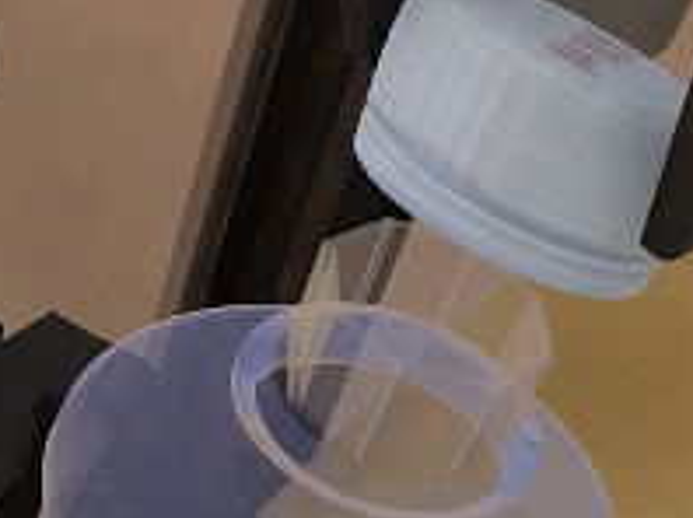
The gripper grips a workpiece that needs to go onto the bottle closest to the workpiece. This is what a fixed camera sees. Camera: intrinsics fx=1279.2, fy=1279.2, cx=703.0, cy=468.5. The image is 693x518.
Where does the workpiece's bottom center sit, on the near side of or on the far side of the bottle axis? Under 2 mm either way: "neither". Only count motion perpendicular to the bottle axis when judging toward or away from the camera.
Near side
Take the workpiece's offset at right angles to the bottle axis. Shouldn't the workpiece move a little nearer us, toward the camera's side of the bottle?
No
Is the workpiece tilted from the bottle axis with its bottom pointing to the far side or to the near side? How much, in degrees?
Near side, 14 deg
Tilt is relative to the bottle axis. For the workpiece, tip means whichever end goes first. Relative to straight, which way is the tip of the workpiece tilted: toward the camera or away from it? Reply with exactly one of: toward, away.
toward
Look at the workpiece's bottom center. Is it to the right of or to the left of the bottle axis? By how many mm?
Right, 2.1 mm
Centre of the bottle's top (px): (441, 300)
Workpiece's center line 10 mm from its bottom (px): (547, 125)
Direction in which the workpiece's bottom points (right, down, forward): [-0.49, 0.79, 0.38]
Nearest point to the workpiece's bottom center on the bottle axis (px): (494, 184)
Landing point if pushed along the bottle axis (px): (449, 329)
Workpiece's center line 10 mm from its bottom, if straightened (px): (541, 132)
